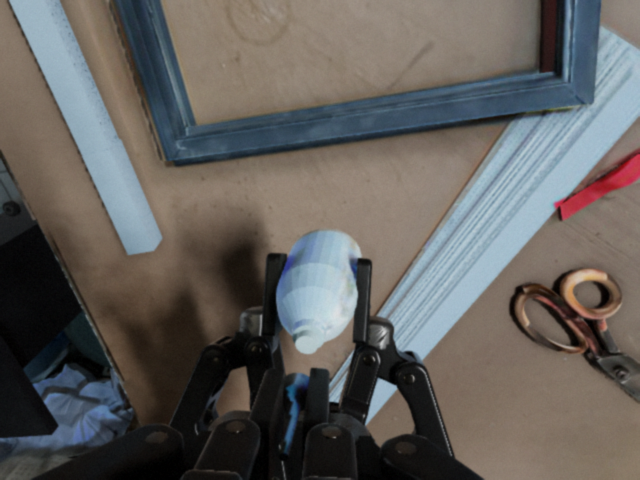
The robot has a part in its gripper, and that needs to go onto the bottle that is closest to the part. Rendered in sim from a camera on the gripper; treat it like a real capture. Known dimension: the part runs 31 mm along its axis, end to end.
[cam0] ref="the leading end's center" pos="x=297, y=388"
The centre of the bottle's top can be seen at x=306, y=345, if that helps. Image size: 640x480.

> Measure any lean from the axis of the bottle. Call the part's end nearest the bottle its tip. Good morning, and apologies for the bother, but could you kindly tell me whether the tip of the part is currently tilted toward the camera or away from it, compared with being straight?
Away

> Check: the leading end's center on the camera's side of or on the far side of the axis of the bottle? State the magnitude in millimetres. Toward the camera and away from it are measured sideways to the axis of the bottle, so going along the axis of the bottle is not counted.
Far side, 4.4 mm

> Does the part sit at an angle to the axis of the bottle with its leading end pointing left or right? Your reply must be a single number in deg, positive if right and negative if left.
-0.2
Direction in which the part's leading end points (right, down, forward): [0.09, -0.32, 0.94]
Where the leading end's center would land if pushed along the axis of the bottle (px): x=305, y=353
